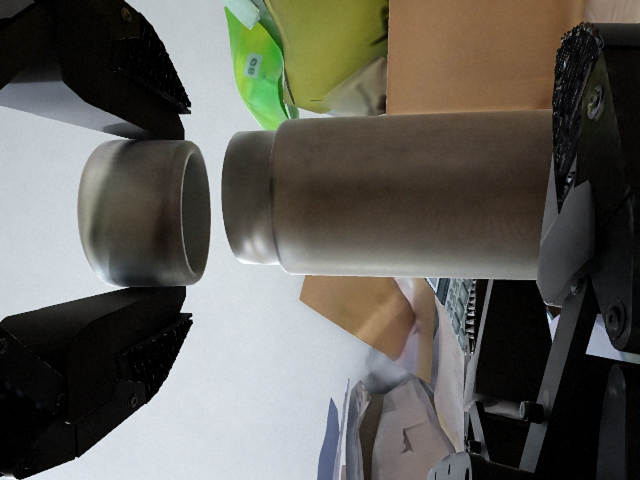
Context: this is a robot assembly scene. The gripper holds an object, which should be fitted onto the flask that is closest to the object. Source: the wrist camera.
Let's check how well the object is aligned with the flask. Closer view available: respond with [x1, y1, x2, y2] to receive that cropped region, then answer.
[60, 30, 370, 340]
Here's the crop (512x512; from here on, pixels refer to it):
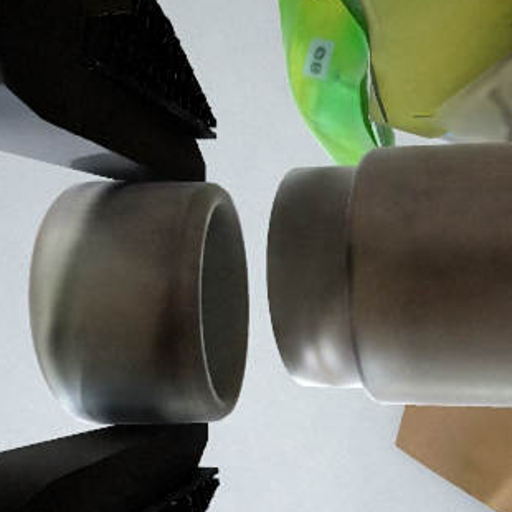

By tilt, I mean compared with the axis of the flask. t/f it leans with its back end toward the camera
true

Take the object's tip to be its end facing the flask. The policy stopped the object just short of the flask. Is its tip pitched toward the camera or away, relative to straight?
Its tip is pitched away from the camera.

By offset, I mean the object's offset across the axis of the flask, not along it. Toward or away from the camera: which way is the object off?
Away from the camera

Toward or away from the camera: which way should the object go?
Toward the camera

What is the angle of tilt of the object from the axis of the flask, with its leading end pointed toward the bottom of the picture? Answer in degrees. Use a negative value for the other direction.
1.0

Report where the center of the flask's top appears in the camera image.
(306, 278)

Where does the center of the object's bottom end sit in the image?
(227, 303)

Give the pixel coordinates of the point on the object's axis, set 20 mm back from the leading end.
(149, 303)

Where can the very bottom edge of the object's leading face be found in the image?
(230, 418)

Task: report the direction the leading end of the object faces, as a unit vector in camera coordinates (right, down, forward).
[1.00, 0.00, 0.09]

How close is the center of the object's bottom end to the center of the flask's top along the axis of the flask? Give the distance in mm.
23.3 mm

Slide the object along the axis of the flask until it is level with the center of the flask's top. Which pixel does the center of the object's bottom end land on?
(312, 302)
